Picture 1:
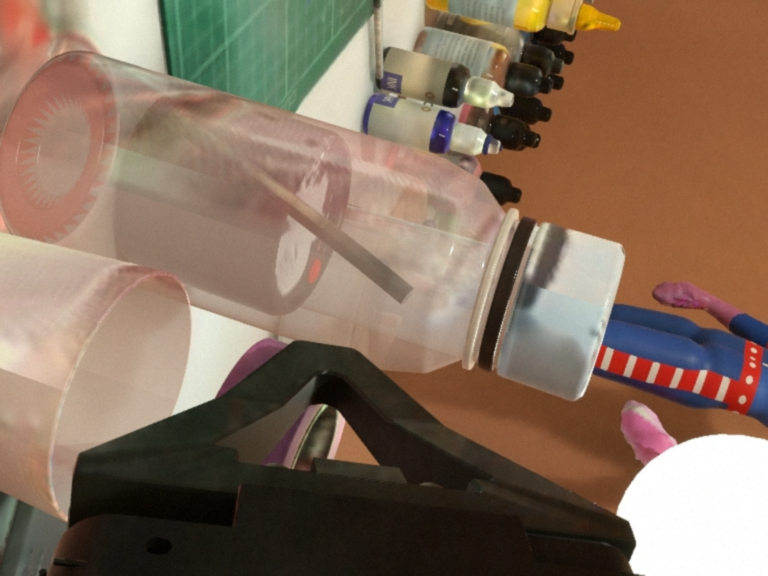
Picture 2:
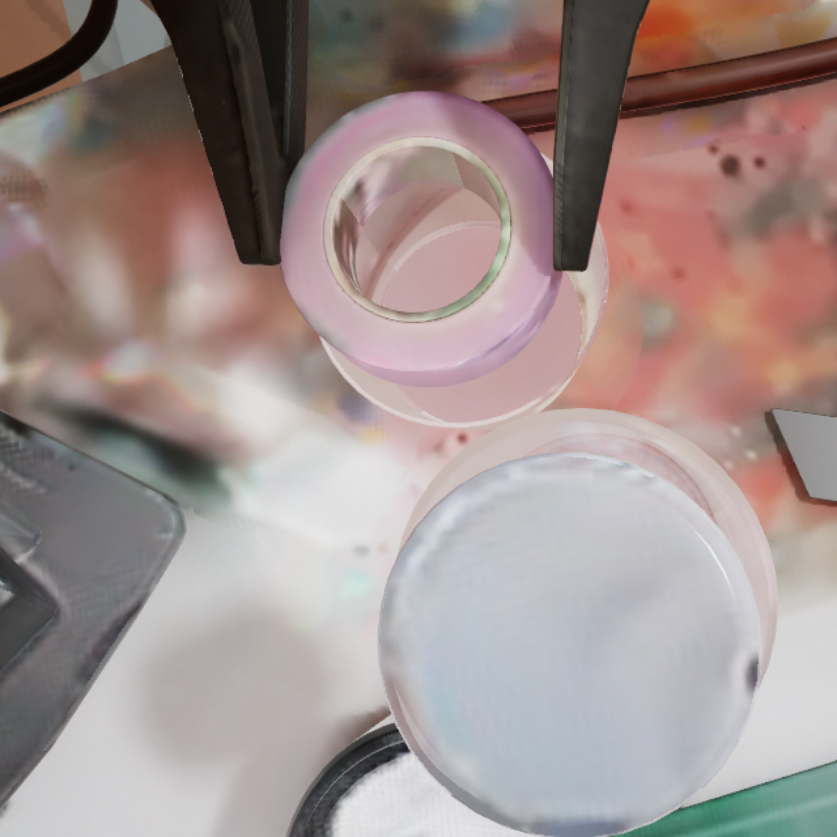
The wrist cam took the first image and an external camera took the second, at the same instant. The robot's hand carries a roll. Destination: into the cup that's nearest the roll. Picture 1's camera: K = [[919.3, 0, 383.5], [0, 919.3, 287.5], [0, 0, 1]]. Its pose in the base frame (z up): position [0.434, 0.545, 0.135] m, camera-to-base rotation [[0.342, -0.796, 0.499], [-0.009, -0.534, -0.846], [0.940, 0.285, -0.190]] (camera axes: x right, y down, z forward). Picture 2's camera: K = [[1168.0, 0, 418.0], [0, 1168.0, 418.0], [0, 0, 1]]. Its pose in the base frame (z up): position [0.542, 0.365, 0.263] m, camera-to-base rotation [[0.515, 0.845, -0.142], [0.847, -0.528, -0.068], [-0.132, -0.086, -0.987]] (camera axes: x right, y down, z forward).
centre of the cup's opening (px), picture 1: (128,397)
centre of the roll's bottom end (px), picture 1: (235,434)
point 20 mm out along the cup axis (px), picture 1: (215,427)
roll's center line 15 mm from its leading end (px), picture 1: (301,460)
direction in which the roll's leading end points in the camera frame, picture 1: [-0.93, -0.31, 0.21]
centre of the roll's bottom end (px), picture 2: (431,257)
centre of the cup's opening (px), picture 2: (456,277)
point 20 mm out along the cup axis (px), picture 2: (443,252)
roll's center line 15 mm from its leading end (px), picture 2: (418,232)
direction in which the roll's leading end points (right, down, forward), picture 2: [0.15, 0.12, 0.98]
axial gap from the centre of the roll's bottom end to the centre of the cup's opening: 24.0 mm
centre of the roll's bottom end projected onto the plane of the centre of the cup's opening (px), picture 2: (447,287)
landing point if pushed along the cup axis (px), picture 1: (132,399)
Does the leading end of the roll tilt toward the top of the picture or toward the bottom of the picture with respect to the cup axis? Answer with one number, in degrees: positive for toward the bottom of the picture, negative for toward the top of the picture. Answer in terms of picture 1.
-2
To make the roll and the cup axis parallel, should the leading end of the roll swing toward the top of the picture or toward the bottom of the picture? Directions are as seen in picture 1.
down
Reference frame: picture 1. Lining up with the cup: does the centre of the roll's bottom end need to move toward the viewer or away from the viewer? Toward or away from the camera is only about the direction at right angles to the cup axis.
toward
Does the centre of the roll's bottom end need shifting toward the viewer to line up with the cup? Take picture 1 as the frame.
yes
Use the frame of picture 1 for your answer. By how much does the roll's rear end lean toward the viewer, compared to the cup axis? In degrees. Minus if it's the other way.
+1
